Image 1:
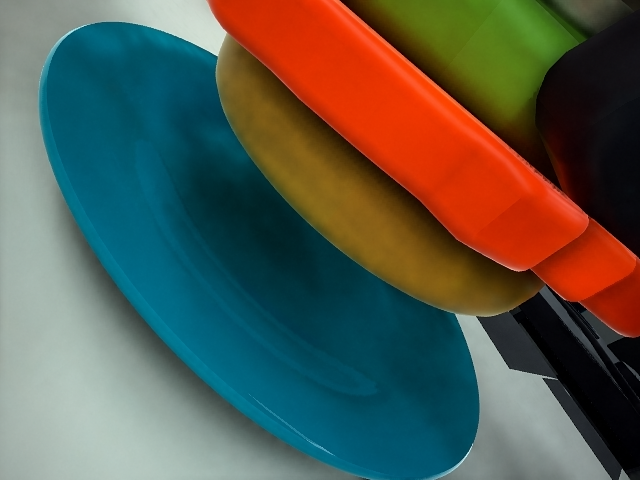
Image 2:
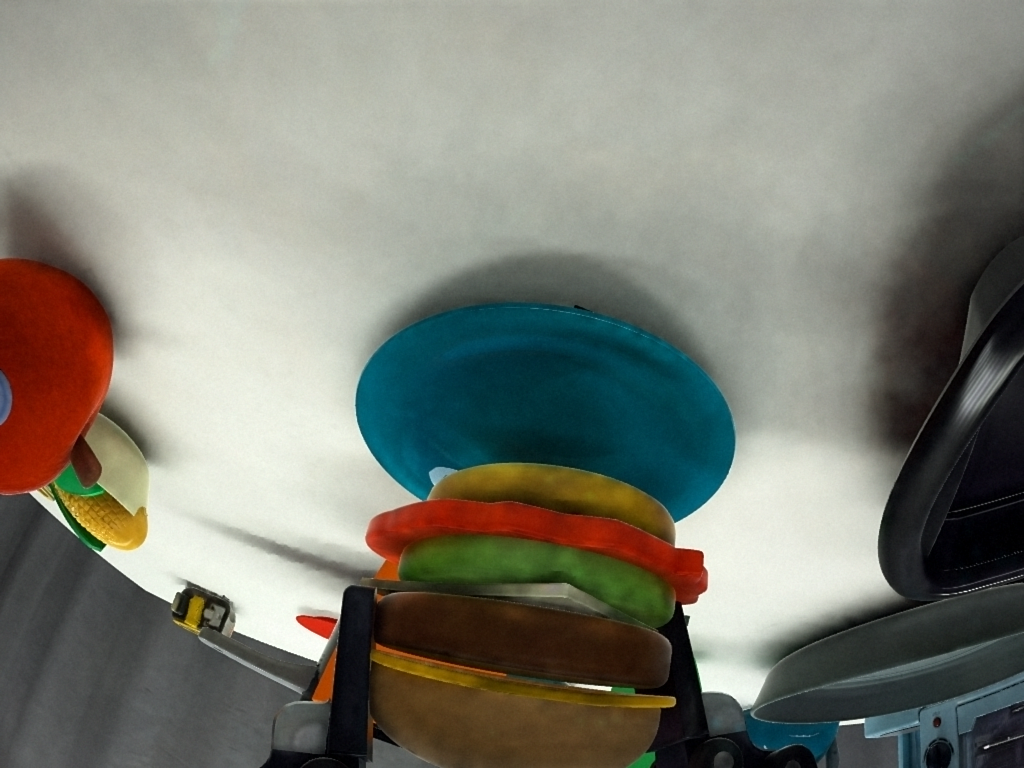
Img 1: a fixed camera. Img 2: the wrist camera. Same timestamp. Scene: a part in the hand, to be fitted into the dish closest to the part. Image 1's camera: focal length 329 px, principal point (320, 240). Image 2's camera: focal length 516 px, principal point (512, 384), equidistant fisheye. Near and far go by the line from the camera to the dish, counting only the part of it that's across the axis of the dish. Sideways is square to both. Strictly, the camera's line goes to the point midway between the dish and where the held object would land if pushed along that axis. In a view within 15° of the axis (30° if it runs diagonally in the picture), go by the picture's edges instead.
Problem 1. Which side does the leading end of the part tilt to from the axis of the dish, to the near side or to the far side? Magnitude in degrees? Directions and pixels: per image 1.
far side, 6.9°
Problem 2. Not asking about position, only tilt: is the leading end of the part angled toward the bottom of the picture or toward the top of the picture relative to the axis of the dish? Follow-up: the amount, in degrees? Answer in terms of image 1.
down, 5.9°
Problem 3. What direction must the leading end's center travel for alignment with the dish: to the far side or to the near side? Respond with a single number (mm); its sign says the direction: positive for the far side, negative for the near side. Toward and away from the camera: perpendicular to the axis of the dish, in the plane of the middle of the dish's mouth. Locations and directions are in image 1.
6.3
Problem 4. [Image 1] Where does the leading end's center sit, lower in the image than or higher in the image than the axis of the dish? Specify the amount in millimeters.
lower, 1.2 mm
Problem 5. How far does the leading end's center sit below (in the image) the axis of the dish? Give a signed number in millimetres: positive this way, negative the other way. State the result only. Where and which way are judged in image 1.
1.2
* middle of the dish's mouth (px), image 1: (327, 208)
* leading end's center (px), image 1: (369, 177)
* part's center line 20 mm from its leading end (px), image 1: (455, 82)
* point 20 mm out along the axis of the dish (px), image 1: (399, 142)
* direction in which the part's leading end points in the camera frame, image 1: [-0.58, 0.63, 0.52]
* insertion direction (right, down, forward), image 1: [-0.69, 0.60, 0.41]
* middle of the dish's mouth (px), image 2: (538, 458)
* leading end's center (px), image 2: (551, 510)
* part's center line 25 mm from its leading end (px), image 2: (535, 608)
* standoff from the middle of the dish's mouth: 12.4 mm
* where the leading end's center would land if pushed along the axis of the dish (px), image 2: (557, 469)
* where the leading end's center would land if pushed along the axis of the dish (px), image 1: (323, 219)
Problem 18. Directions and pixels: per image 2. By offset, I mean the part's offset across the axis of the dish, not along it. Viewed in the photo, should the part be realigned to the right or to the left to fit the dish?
Left
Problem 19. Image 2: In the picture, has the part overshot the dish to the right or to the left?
It has overshot to the right.
